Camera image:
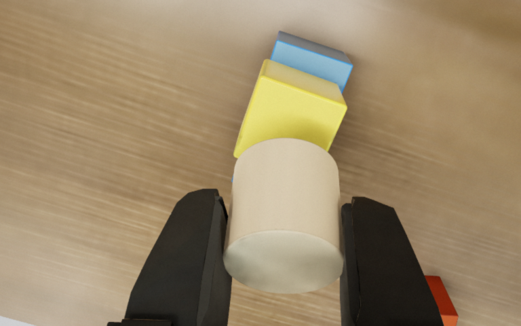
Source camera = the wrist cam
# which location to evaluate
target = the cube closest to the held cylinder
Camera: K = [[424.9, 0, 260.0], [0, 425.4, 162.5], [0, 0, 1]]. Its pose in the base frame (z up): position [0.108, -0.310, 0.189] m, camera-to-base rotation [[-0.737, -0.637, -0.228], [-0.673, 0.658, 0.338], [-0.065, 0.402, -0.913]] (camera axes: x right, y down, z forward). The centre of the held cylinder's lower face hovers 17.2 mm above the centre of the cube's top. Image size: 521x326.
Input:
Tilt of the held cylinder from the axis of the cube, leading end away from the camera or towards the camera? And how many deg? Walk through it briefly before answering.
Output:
If it were straight, the held cylinder would be seen about 25° from end-on
It's seen about 48° from end-on
Its tail end leans 48 - 25 = 23° away from the camera, so its leading end points towards the camera
Final answer: Towards, 23°
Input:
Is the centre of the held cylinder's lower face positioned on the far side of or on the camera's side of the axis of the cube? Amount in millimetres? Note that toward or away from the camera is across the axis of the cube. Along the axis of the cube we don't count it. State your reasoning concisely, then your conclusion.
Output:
Leading end at (285, 174), cube at (288, 132)
Gap along the axis ≈ 17.2 mm
Pushed straight on, it lands at (286, 151)
Its miss has a component of 19.1 px away from the camera
Scale that way ≈ 2.88 px/mm
Offset = 19.1 / 2.88 = 6.6 mm
Final answer: Far side, 6.6 mm
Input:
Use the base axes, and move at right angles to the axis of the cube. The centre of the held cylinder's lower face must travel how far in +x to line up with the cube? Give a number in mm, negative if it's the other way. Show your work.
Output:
Move right ≈ 0.5 mm, along [-0.73, -0.68, 0.00]
Move away from the camera ≈ -6.6 mm, along [-0.68, 0.73, 0.00]
x: 0.5 × -0.73 + -6.6 × -0.68 = 4.1 mm
Final answer: +4.1
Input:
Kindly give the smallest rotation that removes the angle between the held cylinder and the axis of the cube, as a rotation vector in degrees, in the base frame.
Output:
[17, 15, 0]
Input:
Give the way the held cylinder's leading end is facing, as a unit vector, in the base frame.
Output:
[0.26, -0.30, -0.92]
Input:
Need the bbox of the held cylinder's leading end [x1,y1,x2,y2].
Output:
[234, 136, 338, 205]
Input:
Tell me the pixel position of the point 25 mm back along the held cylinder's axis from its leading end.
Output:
(283, 248)
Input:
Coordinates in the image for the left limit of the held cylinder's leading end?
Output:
(234, 172)
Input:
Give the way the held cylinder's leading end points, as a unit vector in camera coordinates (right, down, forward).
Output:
[0.07, -0.73, 0.68]
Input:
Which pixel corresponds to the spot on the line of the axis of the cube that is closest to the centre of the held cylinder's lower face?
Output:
(288, 153)
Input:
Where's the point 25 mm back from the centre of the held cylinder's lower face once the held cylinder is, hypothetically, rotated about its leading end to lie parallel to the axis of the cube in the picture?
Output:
(284, 218)
